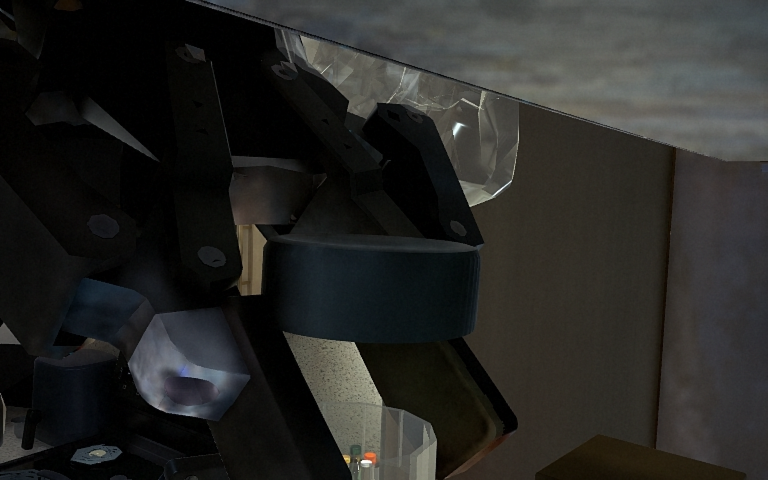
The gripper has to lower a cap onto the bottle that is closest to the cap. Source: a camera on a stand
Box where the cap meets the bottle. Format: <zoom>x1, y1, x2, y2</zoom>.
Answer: <zoom>200, 130, 550, 480</zoom>
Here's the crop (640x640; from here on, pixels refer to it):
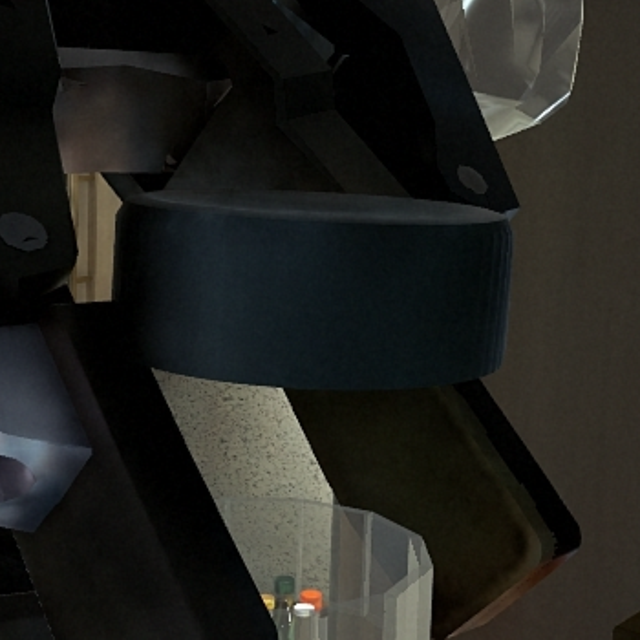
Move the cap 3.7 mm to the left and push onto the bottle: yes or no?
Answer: Yes. It's already straight, so go ahead.
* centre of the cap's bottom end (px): (307, 348)
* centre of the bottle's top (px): (264, 547)
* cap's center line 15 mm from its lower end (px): (314, 206)
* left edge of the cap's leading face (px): (110, 339)
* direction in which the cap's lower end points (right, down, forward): [-0.05, 1.00, 0.07]
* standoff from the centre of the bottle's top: 21.4 mm
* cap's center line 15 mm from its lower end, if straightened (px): (313, 206)
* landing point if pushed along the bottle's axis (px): (299, 547)
